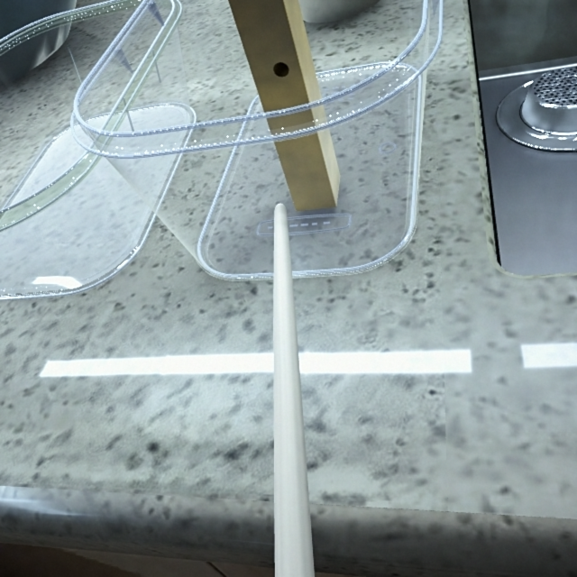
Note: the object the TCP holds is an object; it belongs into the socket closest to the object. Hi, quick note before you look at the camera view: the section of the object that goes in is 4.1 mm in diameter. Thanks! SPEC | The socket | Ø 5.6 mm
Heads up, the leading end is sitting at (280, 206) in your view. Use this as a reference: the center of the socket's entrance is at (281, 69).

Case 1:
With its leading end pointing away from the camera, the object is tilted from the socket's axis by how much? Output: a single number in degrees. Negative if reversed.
11

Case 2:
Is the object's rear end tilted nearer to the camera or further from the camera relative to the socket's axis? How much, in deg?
Nearer, 11°

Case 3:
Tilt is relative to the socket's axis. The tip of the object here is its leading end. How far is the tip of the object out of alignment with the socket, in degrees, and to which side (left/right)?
7 degrees, left

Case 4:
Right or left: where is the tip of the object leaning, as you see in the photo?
left

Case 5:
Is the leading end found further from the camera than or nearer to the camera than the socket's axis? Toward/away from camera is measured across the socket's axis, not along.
Further

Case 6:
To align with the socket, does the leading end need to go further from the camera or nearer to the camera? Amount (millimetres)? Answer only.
Nearer, 7.1 mm

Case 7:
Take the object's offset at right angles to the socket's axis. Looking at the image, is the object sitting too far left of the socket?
No

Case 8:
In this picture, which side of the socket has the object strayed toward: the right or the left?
It has strayed toward the right.

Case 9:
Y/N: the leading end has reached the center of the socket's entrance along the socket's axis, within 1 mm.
No
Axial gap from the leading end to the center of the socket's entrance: 61.9 mm
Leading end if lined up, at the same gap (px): (250, 179)
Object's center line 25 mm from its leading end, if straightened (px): (267, 267)
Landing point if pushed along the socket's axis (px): (304, 94)
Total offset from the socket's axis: 12.4 mm
